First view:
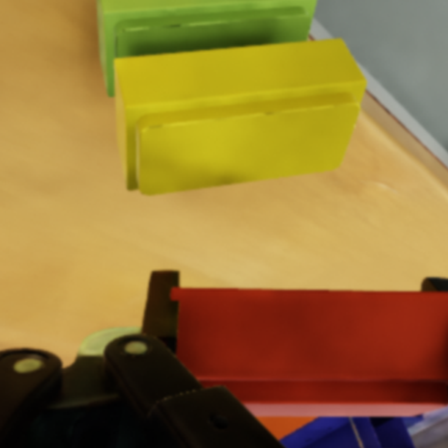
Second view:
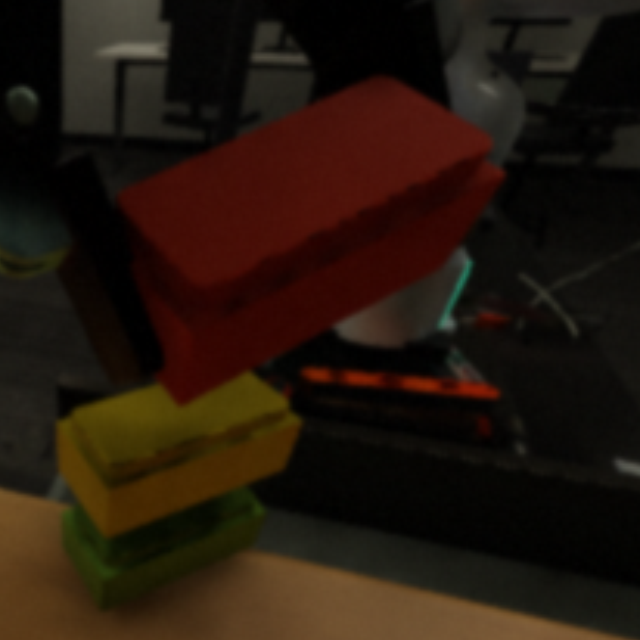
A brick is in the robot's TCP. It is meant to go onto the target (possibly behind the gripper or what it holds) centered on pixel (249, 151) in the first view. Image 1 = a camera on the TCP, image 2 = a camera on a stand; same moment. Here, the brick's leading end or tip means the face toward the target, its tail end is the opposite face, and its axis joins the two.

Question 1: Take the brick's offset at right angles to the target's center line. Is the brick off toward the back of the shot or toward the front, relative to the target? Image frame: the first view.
Toward the back
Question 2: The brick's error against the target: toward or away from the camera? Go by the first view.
Away
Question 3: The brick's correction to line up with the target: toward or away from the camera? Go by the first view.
Toward
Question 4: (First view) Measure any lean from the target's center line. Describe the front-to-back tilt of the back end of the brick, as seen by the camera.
Leaning away from the camera
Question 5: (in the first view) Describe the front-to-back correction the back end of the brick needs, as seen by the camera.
Leaning toward the camera
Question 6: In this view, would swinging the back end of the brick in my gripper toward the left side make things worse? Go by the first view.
Yes
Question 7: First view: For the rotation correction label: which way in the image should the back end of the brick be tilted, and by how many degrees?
Right, 16.6°
